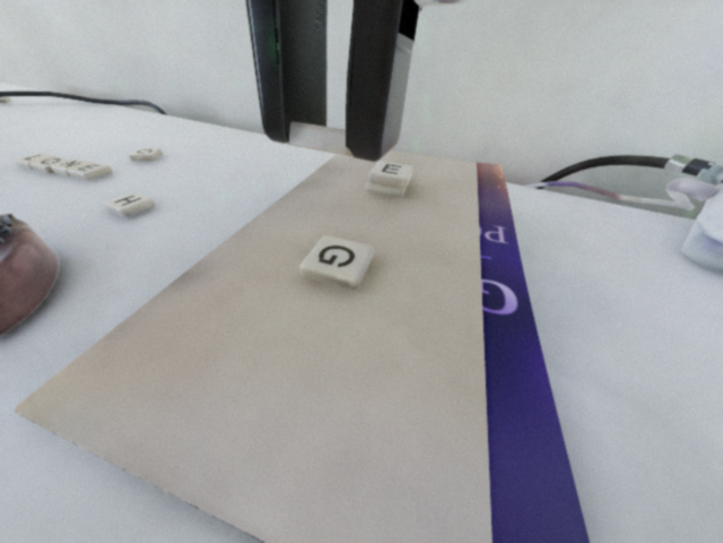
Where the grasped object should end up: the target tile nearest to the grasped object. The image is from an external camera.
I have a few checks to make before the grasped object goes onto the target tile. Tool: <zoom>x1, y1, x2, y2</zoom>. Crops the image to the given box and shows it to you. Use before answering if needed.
<zoom>240, 110, 470, 340</zoom>
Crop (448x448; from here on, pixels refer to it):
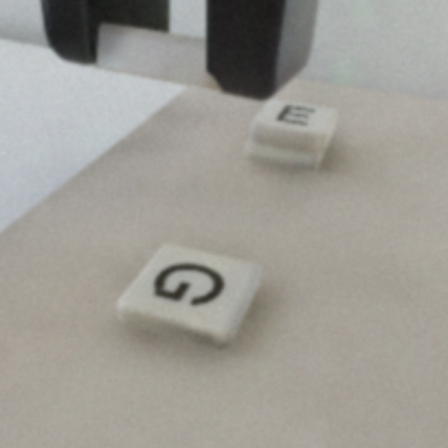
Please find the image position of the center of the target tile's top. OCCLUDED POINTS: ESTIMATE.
(192, 281)
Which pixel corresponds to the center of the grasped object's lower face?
(184, 84)
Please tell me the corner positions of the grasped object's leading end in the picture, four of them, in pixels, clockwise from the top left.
(78, 65), (163, 79), (275, 100), (214, 91)
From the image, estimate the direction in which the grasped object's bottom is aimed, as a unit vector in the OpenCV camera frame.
[-0.17, 0.90, 0.41]
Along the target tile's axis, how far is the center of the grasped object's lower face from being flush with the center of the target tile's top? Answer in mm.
29.8 mm
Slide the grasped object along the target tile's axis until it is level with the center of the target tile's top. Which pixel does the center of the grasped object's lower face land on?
(190, 262)
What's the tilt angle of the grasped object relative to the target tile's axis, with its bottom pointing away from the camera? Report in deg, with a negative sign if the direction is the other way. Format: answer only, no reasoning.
-17
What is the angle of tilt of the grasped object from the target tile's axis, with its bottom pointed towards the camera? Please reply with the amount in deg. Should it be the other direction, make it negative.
17
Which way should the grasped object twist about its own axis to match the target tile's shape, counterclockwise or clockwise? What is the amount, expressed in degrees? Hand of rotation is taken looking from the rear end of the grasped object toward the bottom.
Counterclockwise, 8°
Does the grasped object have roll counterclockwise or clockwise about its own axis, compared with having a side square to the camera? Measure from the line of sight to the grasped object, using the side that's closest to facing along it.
Clockwise
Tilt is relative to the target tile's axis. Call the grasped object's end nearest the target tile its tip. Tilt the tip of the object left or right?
Right
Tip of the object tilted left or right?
Left
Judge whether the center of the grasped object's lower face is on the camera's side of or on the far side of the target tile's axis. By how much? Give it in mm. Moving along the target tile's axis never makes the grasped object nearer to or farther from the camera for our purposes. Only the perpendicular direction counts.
Far side, 5.4 mm
